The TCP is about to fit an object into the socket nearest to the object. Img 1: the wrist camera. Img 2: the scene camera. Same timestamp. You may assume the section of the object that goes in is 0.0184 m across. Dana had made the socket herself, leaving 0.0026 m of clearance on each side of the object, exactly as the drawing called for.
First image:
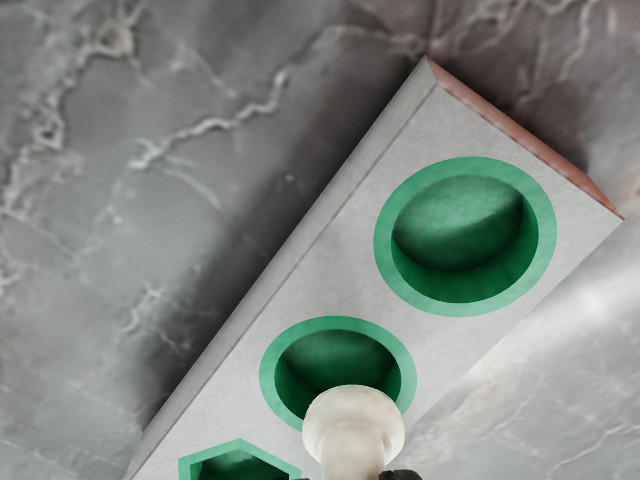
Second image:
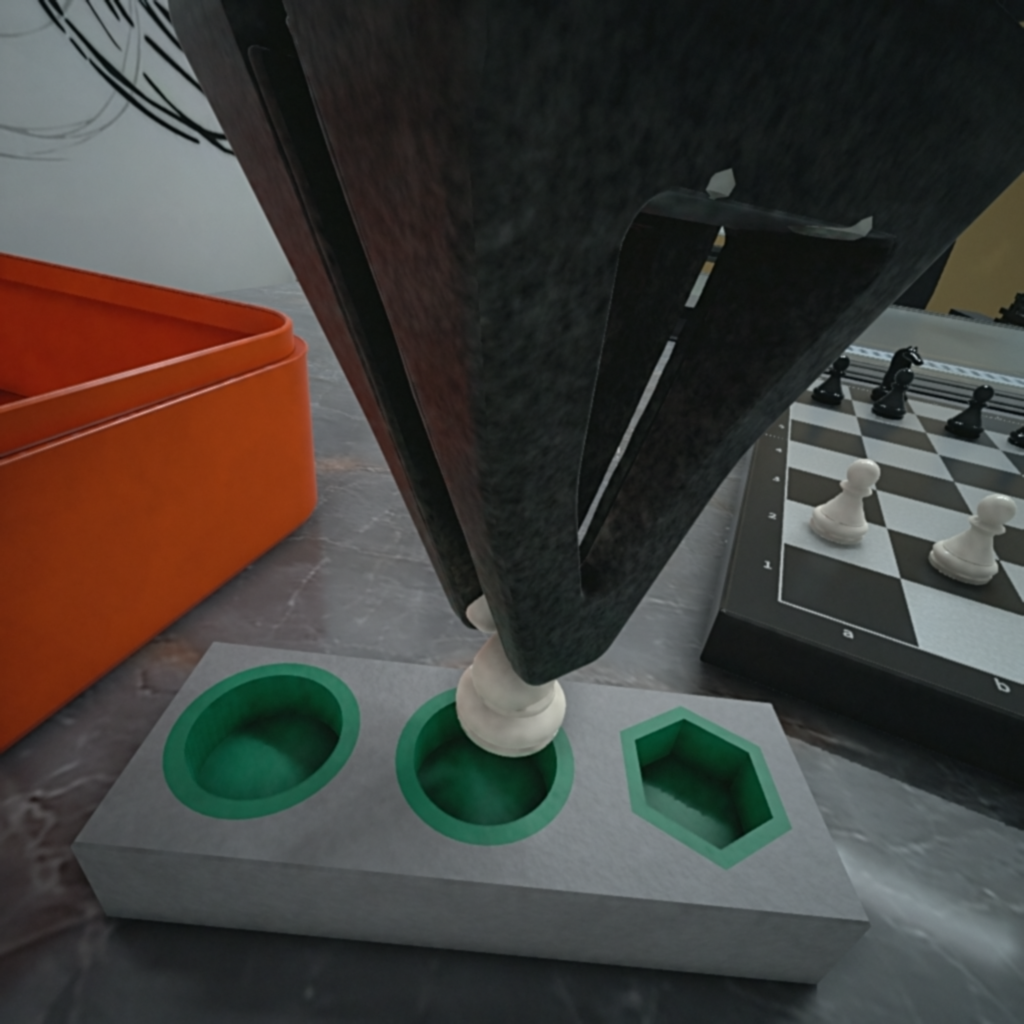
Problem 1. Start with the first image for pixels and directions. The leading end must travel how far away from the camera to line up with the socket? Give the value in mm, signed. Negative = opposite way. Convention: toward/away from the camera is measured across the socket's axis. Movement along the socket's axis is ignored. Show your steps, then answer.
The first image: leading end at (353,416), socket at (337,381)
The second image: leading end at (507,714), socket at (486,754)
Let g be the gap along the axis, d the offset away from the first image's camera, and s the offset to the right in the first image
s ≈ 3.1 mm
In the first image it looks 6.2 mm out along the axis: 0.64 g + 0.76 d - 0.02 s = 6.2
In the second image it looks 2.6 mm across the axis (right is positive): 0.8 d - 0.6 s = 2.6
Solving: g = 3.2 mm, d = 5.6 mm
Answer: -5.6
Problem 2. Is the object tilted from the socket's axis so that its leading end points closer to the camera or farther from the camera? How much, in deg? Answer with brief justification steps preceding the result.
If it were straight, the object would be seen about 43° from end-on
It's seen about 47° from end-on
Its rear end leans 47 - 43 = 4° farther from the camera, so its leading end points closer to the camera
Answer: closer, 4°
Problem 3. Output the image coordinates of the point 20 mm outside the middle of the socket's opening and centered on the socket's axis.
(333,464)
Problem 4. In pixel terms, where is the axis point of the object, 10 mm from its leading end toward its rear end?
(353,461)
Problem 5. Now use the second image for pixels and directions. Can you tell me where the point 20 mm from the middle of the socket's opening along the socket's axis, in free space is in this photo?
(498,668)
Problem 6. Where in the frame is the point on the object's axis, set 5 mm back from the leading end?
(512,694)
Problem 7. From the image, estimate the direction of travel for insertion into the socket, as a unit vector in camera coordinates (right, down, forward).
[-0.12, 0.85, 0.51]
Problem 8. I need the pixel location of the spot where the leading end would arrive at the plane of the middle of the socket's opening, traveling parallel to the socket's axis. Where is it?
(505,726)
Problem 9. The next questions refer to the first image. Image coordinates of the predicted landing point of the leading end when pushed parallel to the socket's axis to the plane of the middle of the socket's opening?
(353,405)
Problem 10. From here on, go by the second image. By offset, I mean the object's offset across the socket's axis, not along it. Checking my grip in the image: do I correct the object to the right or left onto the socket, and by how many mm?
Left, 2.5 mm
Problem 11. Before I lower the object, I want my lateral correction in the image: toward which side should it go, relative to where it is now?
The left.
